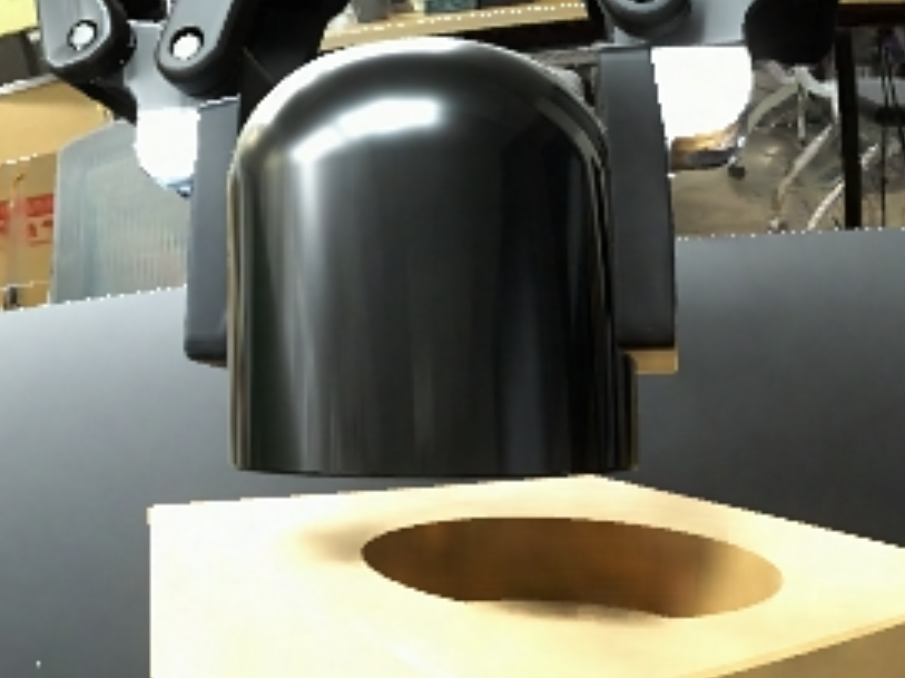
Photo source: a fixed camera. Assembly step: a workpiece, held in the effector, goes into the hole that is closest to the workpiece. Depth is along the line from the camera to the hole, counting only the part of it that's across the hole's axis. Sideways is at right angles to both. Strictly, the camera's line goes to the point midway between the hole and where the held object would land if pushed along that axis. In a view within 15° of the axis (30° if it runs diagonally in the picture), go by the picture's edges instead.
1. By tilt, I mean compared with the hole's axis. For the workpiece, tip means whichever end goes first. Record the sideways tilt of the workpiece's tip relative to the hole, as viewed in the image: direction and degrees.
Right, 2°
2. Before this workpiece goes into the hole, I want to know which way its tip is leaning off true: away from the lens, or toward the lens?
Toward the lens
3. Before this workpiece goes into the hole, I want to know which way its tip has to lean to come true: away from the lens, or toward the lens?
Away from the lens
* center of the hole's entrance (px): (573, 557)
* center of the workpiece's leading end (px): (433, 464)
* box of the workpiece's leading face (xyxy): [228, 455, 638, 479]
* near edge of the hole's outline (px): (587, 619)
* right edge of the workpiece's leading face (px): (637, 466)
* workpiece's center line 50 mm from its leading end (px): (415, 81)
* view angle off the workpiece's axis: 87 degrees
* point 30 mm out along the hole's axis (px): (582, 316)
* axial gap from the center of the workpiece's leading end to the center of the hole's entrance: 10.9 mm
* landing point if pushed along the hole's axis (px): (430, 548)
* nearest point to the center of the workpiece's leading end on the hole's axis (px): (578, 471)
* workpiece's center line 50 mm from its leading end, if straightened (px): (425, 73)
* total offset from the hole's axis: 18.8 mm
